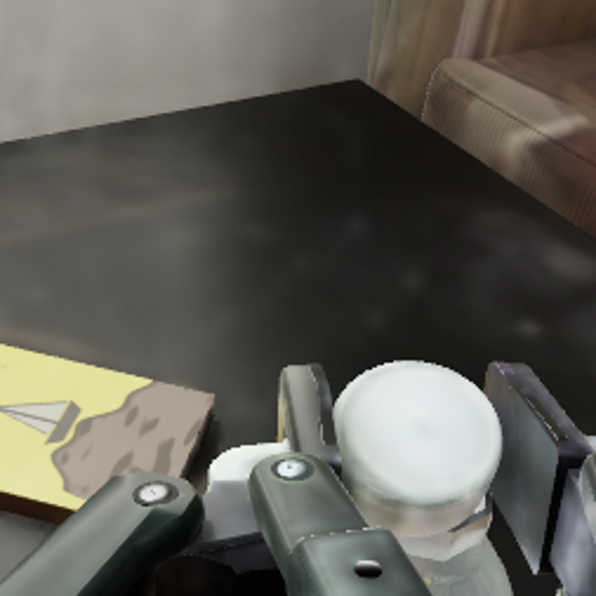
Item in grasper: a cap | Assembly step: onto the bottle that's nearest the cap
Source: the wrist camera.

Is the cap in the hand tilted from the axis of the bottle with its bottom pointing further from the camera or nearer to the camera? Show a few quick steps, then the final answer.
Bottom at (406, 462)
10 mm back along its center line: (415, 434)
If it were straight, that would be at (417, 422)
The difference has a component of 10.4 px nearer to the camera
At about 3.89 px/mm, that's 10.4 / 3.89 = 2.7 mm
Its upper end leans asin(2.7 / 10) = 16° that way, so its bottom points further from the camera
Answer: further
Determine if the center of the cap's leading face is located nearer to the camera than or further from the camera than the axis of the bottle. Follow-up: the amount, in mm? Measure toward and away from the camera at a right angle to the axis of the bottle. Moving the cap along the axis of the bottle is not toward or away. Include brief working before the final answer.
Bottom at (406, 462), bottle at (431, 481)
Gap along the axis ≈ 4.6 mm
Pushed straight on, it lands at (401, 480)
Its miss has a component of 7.9 px nearer to the camera
Scale that way ≈ 3.83 px/mm
Offset = 7.9 / 3.83 = 2.1 mm
Answer: 2.1 mm nearer
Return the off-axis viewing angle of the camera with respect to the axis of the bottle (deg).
46
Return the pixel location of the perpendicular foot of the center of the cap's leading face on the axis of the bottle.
(437, 463)
